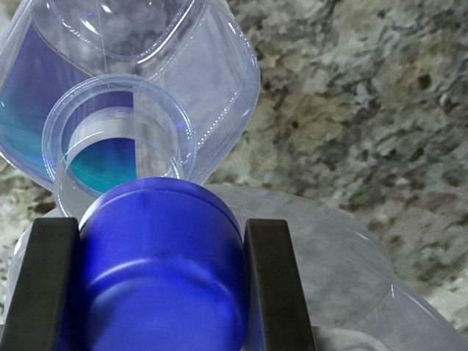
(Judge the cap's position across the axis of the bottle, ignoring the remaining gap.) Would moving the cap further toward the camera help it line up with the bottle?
Yes
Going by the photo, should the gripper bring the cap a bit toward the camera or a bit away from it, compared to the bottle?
A bit toward the camera, 7.3 mm.
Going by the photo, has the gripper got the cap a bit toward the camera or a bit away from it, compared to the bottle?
A bit away from the camera, 7.3 mm.
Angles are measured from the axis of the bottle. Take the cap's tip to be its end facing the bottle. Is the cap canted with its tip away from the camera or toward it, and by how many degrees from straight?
Tip toward the camera, 5°
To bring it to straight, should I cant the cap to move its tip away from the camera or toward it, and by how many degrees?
Tip away from the camera, 5°
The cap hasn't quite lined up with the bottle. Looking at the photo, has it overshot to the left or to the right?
It has overshot to the right.
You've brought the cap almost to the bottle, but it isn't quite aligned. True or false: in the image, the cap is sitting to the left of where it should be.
False
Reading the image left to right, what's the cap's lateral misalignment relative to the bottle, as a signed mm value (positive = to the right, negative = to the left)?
+7.0 mm
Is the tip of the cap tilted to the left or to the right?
The tip is tilted to the right.
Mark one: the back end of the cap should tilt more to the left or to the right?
right
